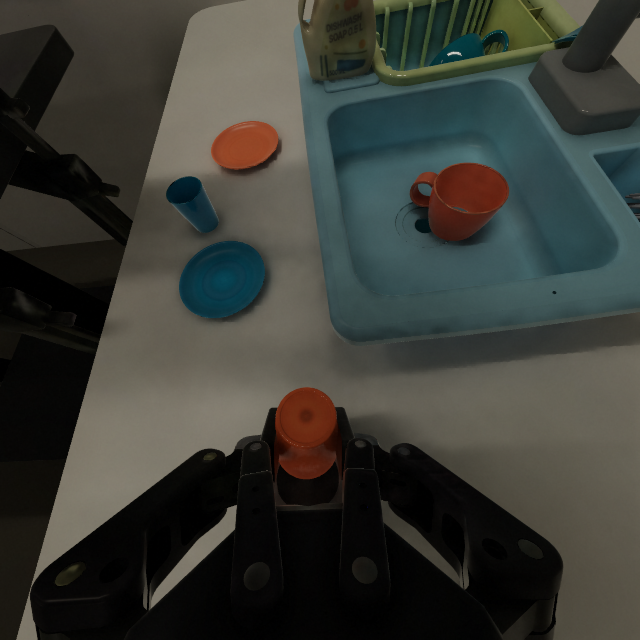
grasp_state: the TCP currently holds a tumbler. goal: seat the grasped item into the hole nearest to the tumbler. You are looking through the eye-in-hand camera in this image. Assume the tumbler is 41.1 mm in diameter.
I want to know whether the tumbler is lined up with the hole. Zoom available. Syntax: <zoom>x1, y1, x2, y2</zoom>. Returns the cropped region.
<zoom>220, 360, 410, 550</zoom>
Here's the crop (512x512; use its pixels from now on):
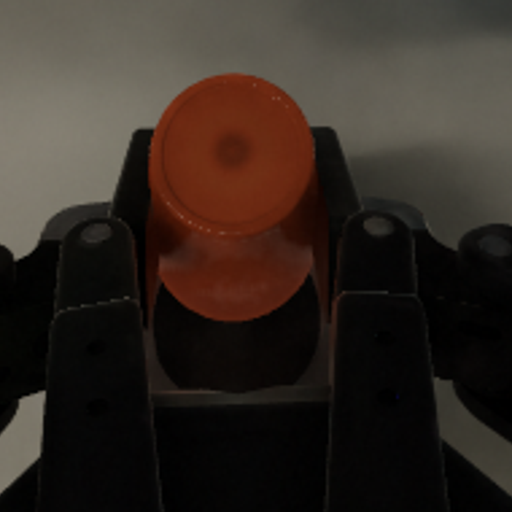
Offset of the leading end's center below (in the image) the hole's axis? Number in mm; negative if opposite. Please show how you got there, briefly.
Leading end at (234, 223), hole at (236, 297)
Gap along the axis ≈ 2.3 mm
Pushed straight in, it lands at (234, 226)
Its miss has a component of 71.1 px toward the top of the picture
Scale that way ≈ 4.62 px/mm
Offset = 71.1 / 4.62 = 15.4 mm
Answer: -15.4
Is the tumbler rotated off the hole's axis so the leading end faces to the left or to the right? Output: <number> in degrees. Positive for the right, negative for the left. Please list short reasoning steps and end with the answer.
Leading end at (234, 223)
50 mm back along its center line: (232, 153)
If it were straight, that would be at (232, 145)
The difference has a component of 0.2 px to the right
At about 5.33 px/mm, that's 0.2 / 5.33 = 0.0 mm
Its rear end leans asin(0.0 / 50) = 0° that way
Answer: 0
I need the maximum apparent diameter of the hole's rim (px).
207
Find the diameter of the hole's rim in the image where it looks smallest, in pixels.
181
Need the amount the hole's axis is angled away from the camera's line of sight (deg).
11
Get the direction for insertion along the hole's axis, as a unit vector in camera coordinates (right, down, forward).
[-0.03, 0.65, 0.76]
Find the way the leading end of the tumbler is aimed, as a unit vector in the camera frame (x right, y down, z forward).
[-0.03, 0.63, 0.78]
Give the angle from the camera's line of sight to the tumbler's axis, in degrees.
14
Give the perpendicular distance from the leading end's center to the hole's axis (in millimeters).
15.4
